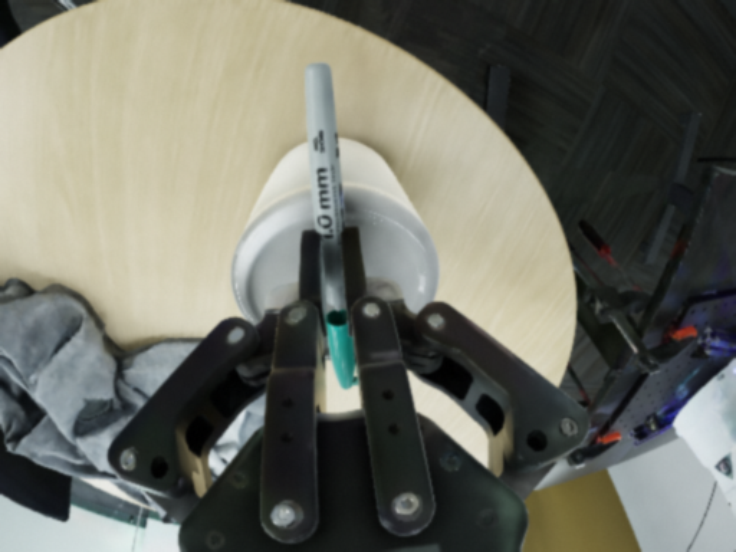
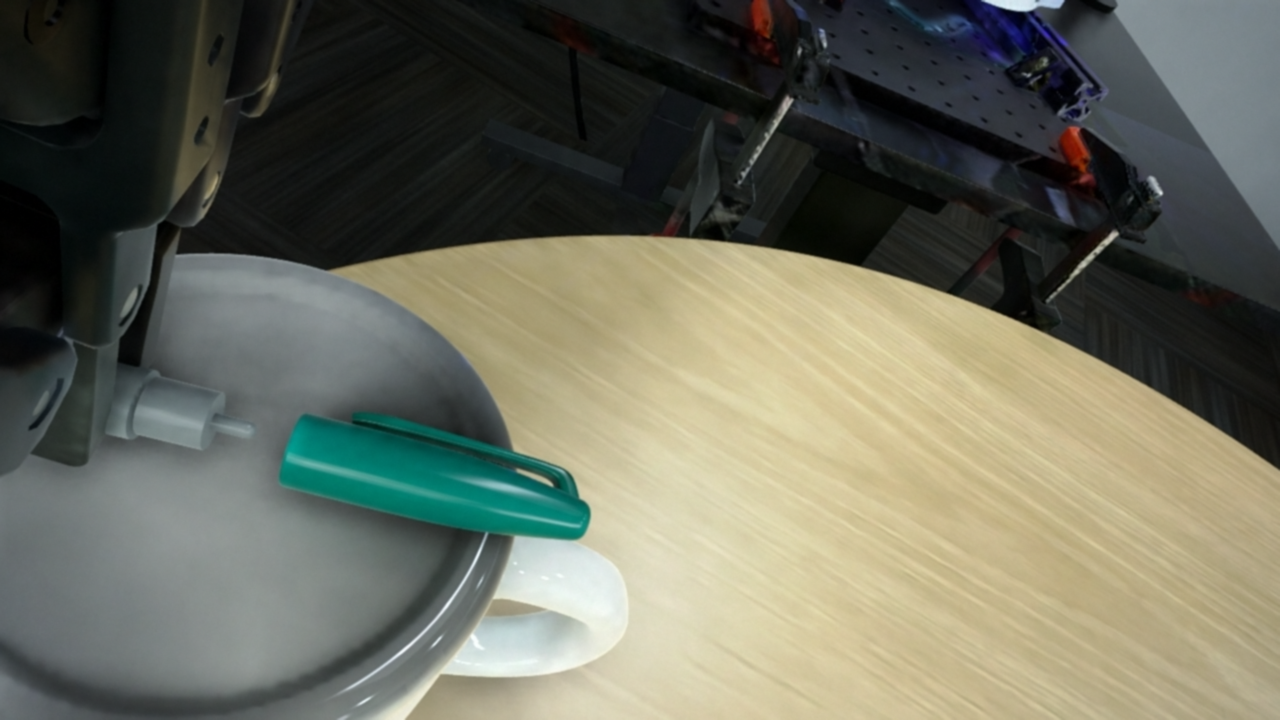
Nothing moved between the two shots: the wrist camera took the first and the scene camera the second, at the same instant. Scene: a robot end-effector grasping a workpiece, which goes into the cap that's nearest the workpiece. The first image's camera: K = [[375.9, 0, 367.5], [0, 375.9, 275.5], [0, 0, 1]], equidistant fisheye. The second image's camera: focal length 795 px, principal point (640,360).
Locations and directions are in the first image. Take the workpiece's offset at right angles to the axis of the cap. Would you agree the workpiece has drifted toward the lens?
Yes
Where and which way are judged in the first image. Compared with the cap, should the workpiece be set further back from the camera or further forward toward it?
Further back
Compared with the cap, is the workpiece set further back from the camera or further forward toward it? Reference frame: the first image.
Further forward
